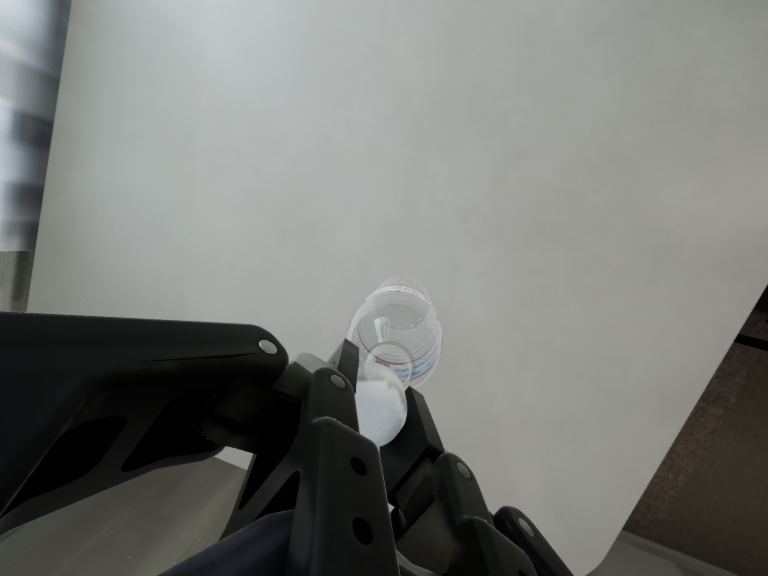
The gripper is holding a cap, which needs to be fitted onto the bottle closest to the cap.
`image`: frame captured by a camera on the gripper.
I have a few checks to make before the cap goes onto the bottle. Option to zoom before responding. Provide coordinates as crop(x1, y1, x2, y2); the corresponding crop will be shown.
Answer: crop(310, 270, 490, 450)
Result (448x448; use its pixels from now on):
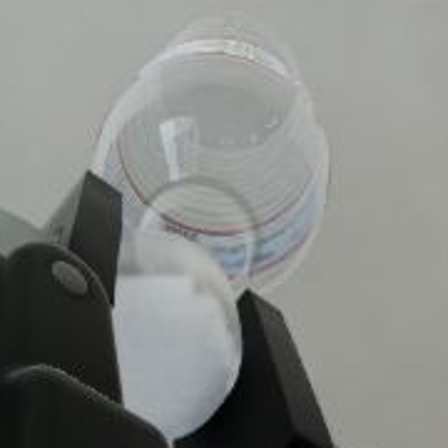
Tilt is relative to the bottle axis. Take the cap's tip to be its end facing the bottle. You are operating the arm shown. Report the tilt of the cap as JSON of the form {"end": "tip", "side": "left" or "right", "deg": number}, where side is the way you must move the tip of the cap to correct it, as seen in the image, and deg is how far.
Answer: {"end": "tip", "side": "right", "deg": 9}
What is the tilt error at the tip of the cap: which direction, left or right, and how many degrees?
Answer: Left, 9°
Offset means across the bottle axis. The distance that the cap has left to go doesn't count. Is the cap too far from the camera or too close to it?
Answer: Too close to the camera, by 3.4 mm.
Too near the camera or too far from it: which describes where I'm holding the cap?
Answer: Too near the camera.
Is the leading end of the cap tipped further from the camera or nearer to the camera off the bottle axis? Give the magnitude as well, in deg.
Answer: 2° further
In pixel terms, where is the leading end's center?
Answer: (143, 316)
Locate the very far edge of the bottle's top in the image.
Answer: (177, 315)
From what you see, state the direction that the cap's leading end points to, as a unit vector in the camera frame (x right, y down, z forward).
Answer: [-0.06, -0.14, 0.99]
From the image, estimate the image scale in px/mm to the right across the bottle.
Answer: 5.2
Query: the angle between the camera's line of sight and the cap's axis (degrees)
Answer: 29
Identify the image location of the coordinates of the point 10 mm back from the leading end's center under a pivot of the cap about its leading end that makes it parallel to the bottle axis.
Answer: (131, 353)
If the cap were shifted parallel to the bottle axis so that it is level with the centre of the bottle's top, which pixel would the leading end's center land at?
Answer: (167, 238)
